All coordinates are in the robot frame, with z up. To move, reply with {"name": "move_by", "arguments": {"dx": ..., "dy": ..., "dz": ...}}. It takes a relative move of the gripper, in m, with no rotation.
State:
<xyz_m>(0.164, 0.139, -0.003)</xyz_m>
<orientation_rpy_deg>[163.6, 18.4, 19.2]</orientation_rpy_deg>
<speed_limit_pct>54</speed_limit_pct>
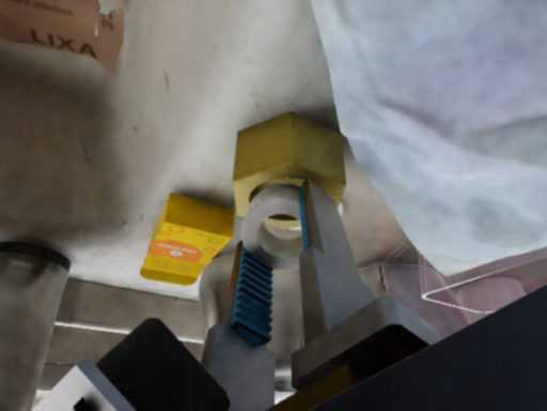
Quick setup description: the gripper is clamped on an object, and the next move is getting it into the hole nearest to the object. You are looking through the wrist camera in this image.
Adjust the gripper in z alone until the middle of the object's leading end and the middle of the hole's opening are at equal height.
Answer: {"name": "move_by", "arguments": {"dx": 0.000, "dy": 0.000, "dz": -0.010}}
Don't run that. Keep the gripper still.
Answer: {"name": "move_by", "arguments": {"dx": 0.000, "dy": 0.000, "dz": 0.000}}
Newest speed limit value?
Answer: 54%
